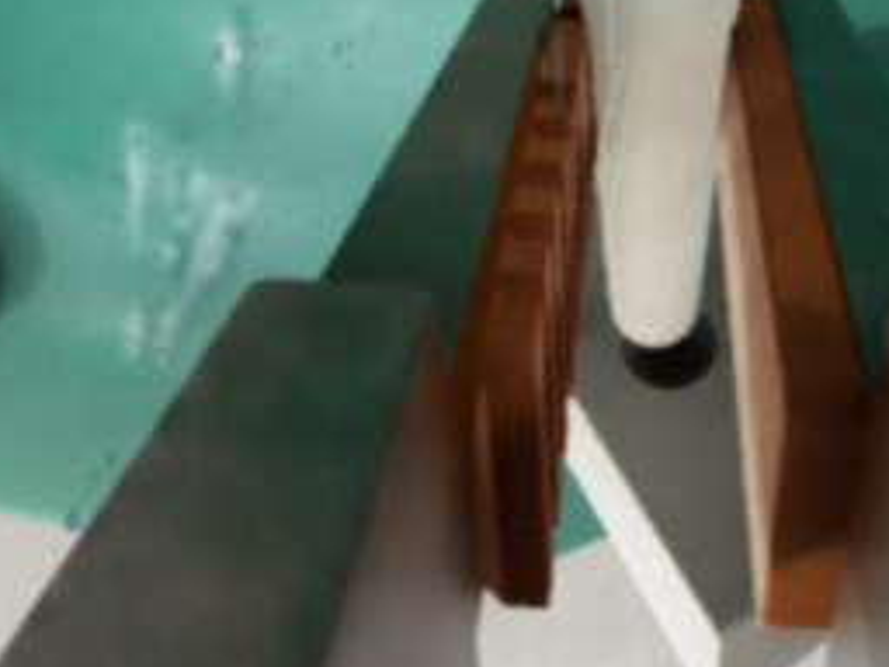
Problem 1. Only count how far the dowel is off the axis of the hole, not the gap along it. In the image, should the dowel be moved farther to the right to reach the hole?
Yes
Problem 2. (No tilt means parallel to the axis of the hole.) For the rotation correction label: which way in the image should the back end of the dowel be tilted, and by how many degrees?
Left, 2°
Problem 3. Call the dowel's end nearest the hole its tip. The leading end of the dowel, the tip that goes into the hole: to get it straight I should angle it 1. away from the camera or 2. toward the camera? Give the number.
2
